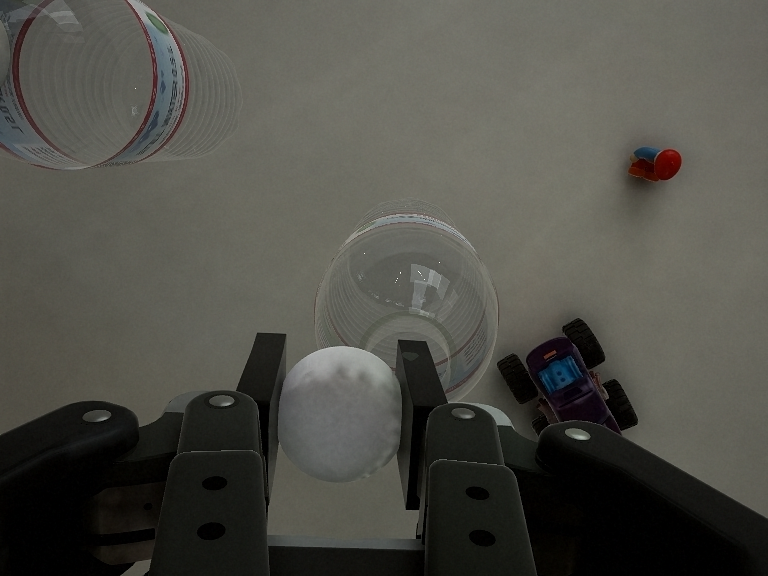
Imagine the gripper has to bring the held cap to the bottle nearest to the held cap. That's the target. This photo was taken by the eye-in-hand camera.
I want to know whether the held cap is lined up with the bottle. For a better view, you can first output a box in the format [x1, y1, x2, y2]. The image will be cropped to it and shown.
[150, 210, 510, 570]
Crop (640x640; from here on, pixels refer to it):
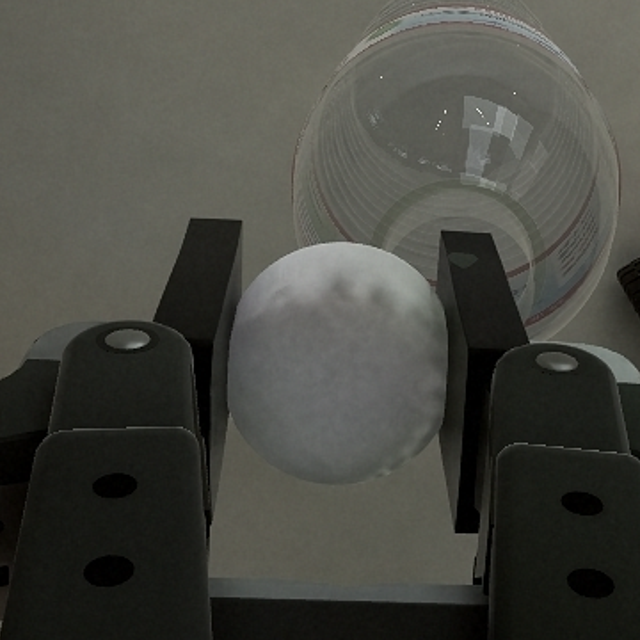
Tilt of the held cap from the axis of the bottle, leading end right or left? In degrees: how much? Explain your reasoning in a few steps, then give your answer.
Leading end at (340, 346)
10 mm back along its center line: (339, 380)
If it were straight, that would be at (333, 379)
The difference has a component of 6.8 px right
At about 8.36 px/mm, that's 6.8 / 8.36 = 0.8 mm
Its rear end leans asin(0.8 / 10) = 5° that way, so its leading end points left
Final answer: Left, 5°
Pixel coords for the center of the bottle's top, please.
(457, 289)
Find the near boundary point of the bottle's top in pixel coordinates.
(464, 215)
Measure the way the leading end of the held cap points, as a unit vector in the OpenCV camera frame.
[-0.06, -0.22, 0.97]
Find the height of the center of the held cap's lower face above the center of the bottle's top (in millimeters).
21.7 mm
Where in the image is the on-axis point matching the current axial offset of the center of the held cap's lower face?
(460, 348)
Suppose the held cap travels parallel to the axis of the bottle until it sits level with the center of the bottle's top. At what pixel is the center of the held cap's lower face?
(352, 288)
